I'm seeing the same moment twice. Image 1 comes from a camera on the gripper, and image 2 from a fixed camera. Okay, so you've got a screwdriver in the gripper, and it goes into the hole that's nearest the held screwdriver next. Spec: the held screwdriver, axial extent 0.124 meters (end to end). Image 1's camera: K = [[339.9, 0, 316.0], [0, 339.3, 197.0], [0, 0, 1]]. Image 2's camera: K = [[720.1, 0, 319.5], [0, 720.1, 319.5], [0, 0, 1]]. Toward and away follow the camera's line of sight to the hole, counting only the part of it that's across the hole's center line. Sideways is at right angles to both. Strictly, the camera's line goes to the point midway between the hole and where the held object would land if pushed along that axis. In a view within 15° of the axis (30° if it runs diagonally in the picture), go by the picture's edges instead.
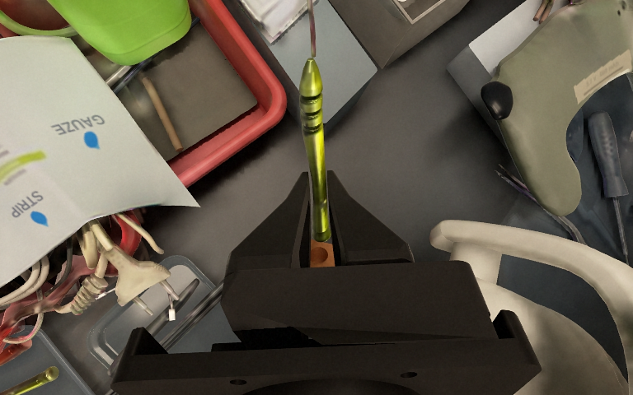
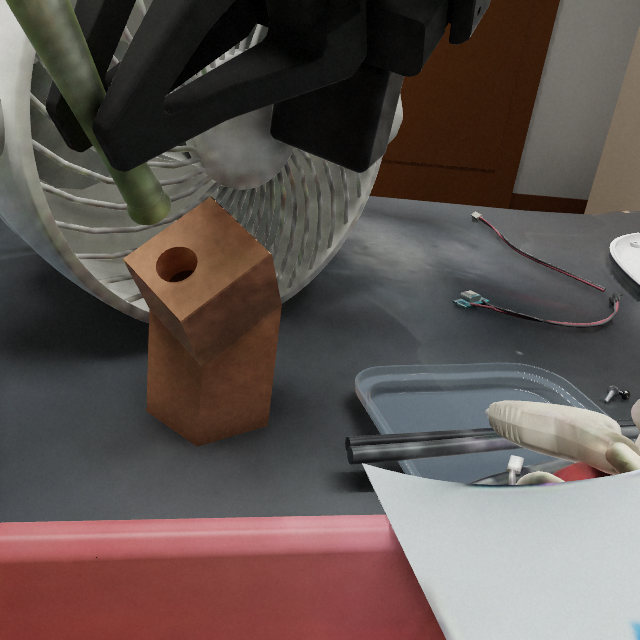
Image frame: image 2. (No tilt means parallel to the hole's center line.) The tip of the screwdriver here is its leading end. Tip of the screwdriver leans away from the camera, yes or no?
Yes
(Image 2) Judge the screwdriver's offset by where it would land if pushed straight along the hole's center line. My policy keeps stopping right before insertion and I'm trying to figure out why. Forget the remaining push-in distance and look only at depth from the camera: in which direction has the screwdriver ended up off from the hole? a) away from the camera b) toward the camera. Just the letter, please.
a
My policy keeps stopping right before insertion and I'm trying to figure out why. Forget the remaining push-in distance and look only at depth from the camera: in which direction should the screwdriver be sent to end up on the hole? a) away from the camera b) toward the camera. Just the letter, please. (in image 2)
b
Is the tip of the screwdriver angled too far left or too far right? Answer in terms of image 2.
Too far right
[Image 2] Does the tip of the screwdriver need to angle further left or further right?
Further left
